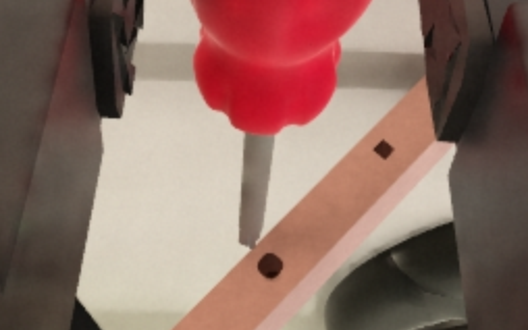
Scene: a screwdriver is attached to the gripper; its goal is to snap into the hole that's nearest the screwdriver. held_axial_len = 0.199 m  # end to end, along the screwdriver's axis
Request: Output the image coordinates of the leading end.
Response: (249, 245)
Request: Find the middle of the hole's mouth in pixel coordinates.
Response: (270, 265)
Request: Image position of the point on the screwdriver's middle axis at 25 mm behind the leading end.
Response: (252, 212)
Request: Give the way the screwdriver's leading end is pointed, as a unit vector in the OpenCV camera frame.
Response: [-0.02, 0.56, 0.83]
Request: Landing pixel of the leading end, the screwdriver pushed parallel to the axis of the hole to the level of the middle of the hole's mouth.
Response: (250, 253)
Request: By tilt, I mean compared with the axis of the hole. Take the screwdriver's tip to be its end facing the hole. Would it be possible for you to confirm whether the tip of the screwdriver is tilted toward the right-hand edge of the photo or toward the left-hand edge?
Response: It is tilted toward the left-hand edge.
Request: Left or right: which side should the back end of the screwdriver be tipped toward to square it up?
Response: Left
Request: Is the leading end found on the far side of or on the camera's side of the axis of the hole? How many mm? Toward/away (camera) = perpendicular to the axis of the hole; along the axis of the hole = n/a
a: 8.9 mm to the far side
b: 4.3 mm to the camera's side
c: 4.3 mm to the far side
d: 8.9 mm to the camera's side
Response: c
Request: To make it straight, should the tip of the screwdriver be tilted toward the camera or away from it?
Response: The tip should be tilted 2.8° toward the camera.
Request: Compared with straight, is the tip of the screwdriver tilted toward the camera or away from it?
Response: The tip is tilted 2.8° away from the camera.
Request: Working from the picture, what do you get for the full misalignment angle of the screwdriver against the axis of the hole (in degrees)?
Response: 6.2
